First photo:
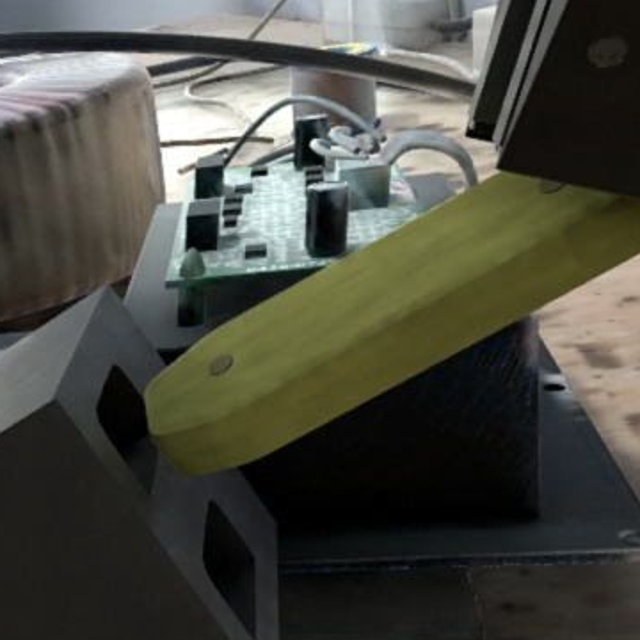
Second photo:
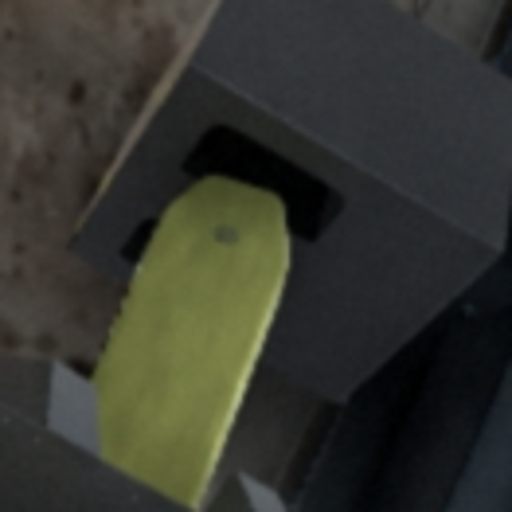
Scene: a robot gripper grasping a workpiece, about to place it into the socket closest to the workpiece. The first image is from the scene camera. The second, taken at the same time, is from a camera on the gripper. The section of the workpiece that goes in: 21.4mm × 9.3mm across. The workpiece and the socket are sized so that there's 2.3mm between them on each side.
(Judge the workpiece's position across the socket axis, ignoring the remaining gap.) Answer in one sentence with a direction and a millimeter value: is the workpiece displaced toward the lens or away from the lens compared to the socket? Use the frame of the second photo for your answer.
It is displaced 2.2 mm away from the lens.
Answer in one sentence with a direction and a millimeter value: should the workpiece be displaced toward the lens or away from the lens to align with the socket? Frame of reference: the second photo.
It should be displaced 2.2 mm toward the lens.
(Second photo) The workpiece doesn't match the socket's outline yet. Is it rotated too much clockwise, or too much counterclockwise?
It's rotated too much counterclockwise.
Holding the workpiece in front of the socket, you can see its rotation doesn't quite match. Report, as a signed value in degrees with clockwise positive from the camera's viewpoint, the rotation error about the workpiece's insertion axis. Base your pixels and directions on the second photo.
-19 degrees
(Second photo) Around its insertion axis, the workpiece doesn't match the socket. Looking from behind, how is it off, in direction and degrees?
Counter-clockwise by 19°
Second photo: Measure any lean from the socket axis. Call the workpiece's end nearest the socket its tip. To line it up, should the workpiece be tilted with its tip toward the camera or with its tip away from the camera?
Tilt it 3° with its tip away from the camera.
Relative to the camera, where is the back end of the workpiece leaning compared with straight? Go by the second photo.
Away from the camera
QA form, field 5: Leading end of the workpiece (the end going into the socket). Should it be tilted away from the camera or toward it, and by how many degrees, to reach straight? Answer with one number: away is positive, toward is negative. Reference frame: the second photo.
3°
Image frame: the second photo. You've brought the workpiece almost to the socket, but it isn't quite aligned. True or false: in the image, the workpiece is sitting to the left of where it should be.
True
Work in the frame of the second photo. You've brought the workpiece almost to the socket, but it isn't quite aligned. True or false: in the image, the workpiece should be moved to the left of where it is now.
False
